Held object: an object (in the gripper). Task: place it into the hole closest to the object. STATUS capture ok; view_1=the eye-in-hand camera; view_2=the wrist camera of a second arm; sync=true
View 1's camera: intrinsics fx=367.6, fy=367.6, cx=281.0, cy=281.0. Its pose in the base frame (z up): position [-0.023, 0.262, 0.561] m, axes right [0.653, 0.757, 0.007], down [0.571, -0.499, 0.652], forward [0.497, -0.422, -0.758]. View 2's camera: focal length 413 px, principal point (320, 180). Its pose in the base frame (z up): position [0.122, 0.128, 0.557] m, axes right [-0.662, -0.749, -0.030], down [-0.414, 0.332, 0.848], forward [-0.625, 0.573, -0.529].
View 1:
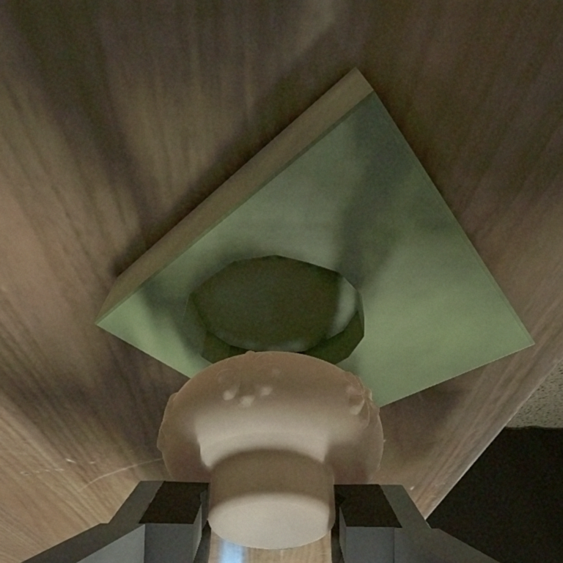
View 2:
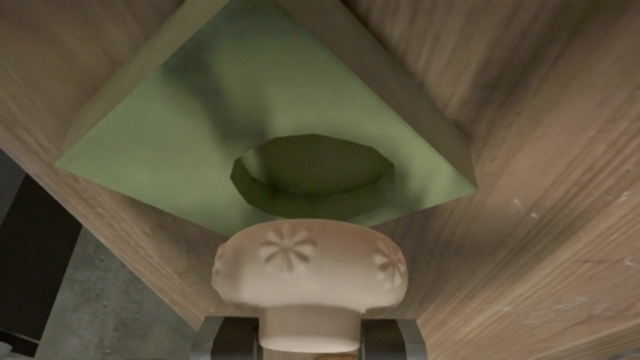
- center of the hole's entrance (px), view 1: (275, 328)
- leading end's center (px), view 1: (273, 409)
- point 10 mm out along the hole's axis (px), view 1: (275, 355)
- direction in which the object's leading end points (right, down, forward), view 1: [-0.01, -0.59, 0.81]
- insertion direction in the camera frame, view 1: [-0.01, -0.65, 0.76]
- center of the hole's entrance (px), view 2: (314, 185)
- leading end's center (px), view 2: (312, 246)
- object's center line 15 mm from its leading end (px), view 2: (310, 299)
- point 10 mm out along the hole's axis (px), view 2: (313, 213)
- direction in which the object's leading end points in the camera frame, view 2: [0.03, -0.89, 0.46]
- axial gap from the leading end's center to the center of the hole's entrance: 23.1 mm
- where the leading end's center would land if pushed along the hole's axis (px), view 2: (315, 177)
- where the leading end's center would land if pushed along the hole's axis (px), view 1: (274, 339)
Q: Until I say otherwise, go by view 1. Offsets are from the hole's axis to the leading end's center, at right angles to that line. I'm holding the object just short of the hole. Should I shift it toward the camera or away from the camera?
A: I should shift it toward the camera.
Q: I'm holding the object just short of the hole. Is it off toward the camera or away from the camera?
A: It's off away from the camera.
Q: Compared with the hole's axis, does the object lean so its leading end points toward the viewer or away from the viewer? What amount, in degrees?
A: away, 4.4°
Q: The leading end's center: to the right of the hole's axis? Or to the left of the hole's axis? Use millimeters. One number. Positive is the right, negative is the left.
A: -0.3
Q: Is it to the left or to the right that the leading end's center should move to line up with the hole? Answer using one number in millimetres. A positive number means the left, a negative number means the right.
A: -0.3
